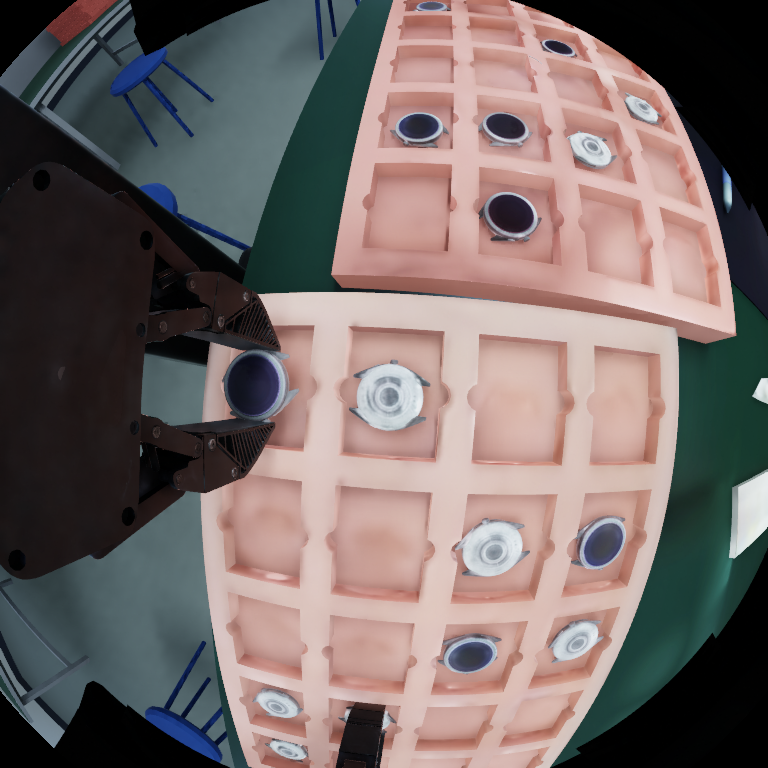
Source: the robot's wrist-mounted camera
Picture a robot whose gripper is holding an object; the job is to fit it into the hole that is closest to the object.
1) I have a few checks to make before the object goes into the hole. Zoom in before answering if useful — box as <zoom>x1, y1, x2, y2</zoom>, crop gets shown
<zoom>140, 300, 390, 550</zoom>
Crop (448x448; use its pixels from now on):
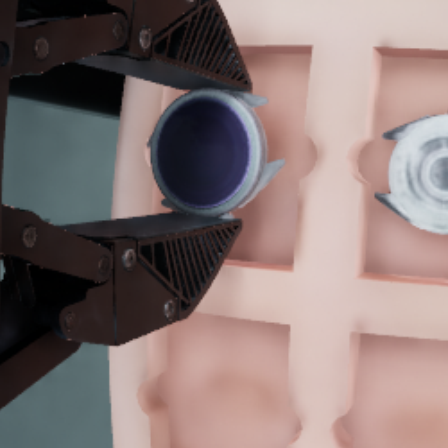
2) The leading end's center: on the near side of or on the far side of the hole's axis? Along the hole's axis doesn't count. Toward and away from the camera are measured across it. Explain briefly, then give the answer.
Leading end at [215, 153], hole at [225, 155]
Gap along the axis ≈ 14.3 mm
Pushed straight in, it lands at [233, 155]
Its miss has a component of 7.6 px to the near side
Scale that way ≈ 2.47 px/mm
Offset = 7.6 / 2.47 = 3.1 mm
So: Near side
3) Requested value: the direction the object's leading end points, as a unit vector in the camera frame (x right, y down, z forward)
[0.10, 0.04, 0.99]
